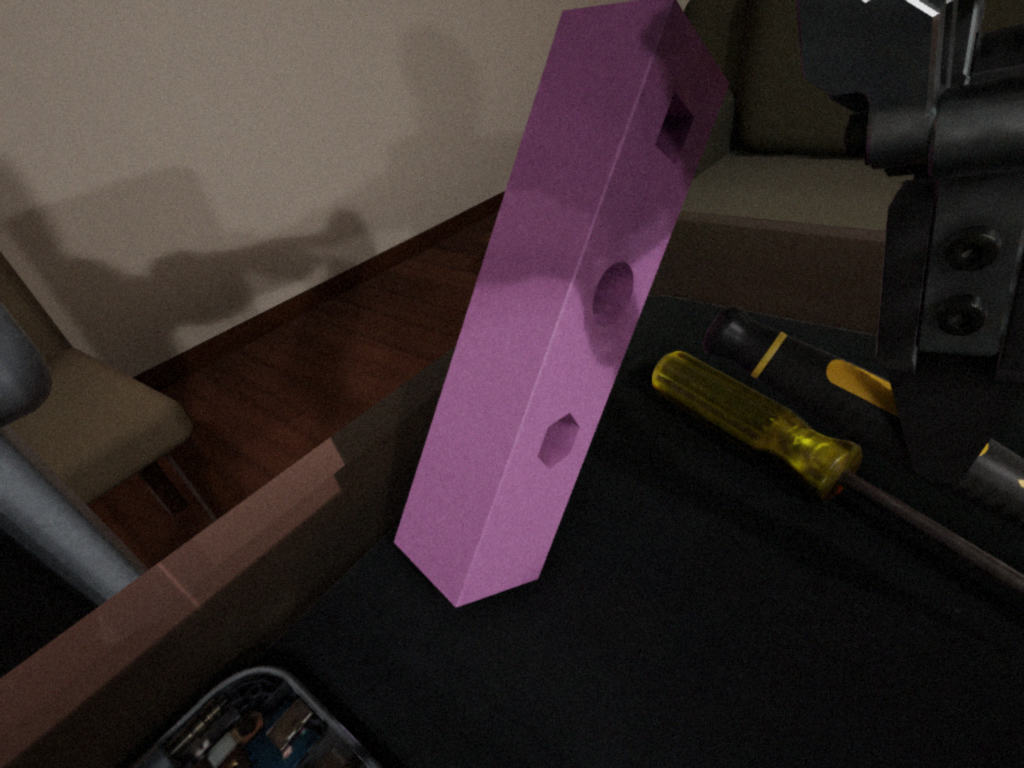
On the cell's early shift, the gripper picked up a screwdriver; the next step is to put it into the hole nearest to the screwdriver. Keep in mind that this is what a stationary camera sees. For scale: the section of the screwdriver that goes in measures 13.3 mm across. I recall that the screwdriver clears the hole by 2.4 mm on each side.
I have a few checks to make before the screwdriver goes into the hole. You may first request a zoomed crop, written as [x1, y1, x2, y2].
[560, 220, 1010, 670]
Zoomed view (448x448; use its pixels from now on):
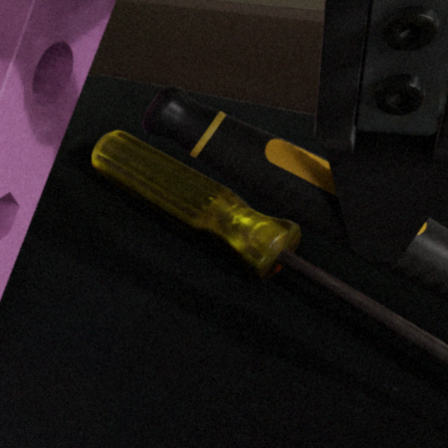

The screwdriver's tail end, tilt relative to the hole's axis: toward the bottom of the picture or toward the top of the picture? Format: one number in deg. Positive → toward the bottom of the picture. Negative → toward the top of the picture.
+12

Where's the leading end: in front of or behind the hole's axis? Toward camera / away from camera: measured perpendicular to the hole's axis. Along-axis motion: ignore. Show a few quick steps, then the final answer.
Leading end at (152, 104), hole at (53, 74)
Gap along the axis ≈ 27.2 mm
Pushed straight in, it lands at (61, 75)
Its miss has a component of 7.6 px away from the viewer
Scale that way ≈ 1.95 px/mm
Offset = 7.6 / 1.95 = 3.9 mm
Final answer: Behind

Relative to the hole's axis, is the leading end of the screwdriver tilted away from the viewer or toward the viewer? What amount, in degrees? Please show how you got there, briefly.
If it were straight, the screwdriver would be seen about 68° from end-on
It's seen about 84° from end-on
Its tail end leans 84 - 68 = 16° away from the viewer, so its leading end points toward the viewer
Final answer: 16 deg toward
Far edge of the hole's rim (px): (69, 80)
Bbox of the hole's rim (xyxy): [32, 41, 73, 106]
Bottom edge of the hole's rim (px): (42, 106)
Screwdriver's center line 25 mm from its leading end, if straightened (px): (262, 138)
